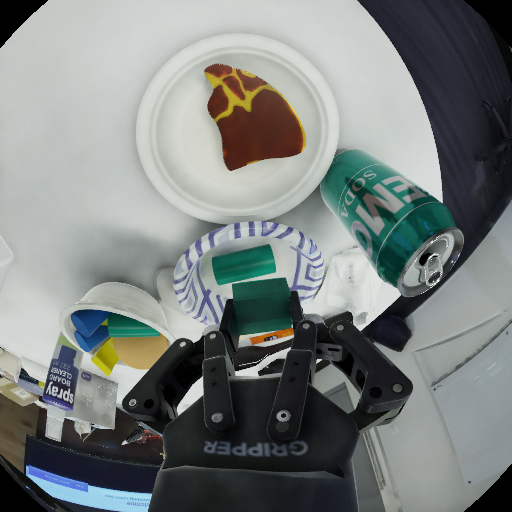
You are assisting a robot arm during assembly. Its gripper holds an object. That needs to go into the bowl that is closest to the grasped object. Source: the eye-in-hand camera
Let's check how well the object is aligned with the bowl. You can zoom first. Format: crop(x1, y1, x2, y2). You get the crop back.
crop(100, 100, 370, 370)
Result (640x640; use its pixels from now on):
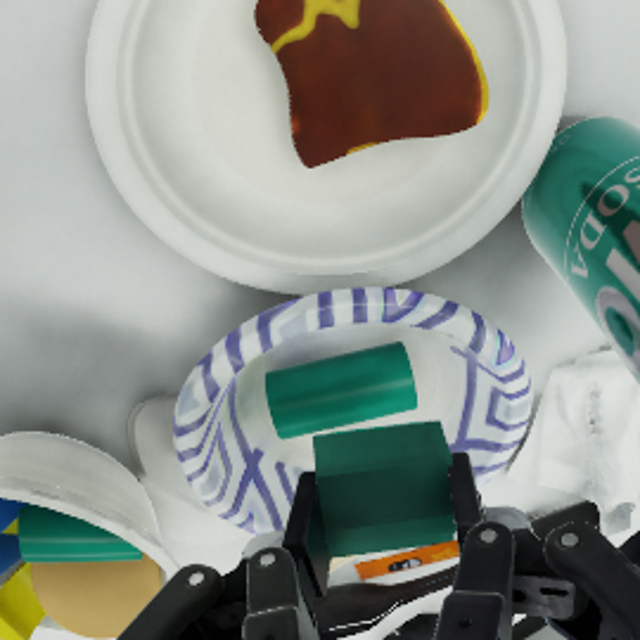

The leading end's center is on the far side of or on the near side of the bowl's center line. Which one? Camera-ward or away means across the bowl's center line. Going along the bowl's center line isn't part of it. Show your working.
Leading end at [373, 442], bowl at [360, 449]
Gap along the axis ≈ 22.3 mm
Pushed straight in, it lands at [364, 398]
Its miss has a component of 48.8 px to the near side
Scale that way ≈ 1.71 px/mm
Offset = 48.8 / 1.71 = 28.5 mm
Answer: Near side

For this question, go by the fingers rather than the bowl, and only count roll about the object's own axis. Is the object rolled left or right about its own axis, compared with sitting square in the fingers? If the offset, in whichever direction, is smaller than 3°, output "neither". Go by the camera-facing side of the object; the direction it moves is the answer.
Right

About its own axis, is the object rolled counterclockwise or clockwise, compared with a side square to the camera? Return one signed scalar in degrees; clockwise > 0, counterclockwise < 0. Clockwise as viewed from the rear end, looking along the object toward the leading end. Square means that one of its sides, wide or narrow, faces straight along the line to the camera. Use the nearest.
5

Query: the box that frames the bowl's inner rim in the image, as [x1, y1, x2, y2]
[203, 323, 509, 532]

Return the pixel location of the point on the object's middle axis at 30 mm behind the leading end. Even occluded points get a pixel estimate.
[387, 513]

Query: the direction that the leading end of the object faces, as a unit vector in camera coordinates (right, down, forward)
[-0.14, -0.64, 0.75]

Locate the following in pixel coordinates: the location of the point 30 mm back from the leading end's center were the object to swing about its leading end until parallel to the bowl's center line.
[389, 513]
